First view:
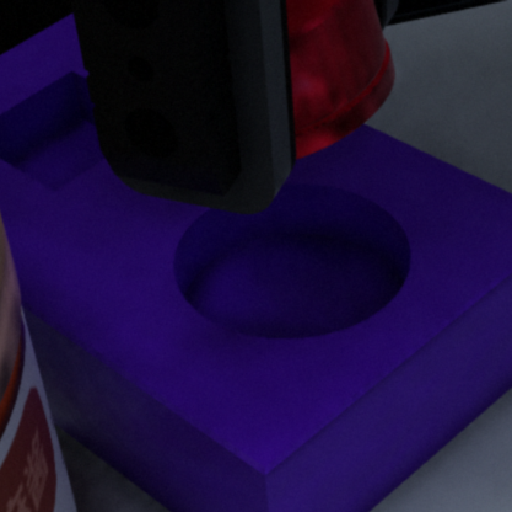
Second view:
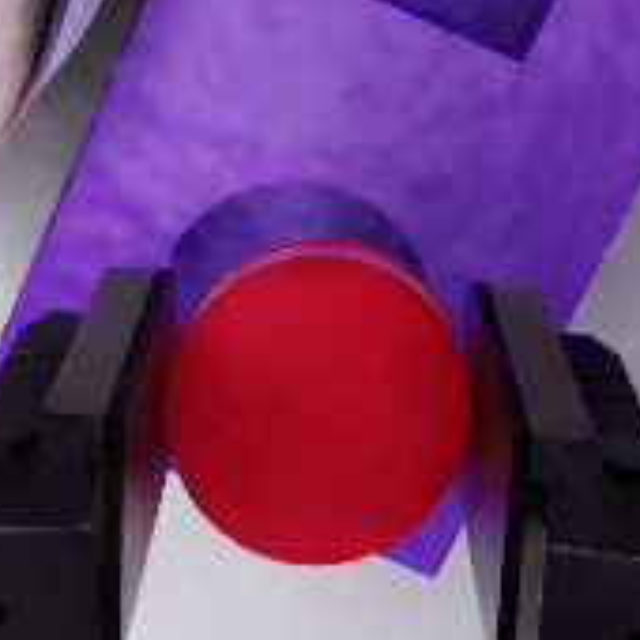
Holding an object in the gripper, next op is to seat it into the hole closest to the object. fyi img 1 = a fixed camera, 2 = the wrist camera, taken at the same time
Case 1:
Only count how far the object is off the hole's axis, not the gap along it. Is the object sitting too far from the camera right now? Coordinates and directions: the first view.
Yes
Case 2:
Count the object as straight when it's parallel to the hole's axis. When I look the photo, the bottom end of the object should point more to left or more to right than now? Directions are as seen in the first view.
left
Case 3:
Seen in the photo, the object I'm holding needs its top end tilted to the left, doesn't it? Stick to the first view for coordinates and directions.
No
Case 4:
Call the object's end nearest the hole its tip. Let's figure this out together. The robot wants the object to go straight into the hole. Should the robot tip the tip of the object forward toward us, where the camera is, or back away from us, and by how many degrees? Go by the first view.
Back away from us, 6 degrees.
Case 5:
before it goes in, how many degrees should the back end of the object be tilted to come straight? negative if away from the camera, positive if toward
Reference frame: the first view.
+6°
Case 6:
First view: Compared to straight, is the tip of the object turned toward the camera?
Yes
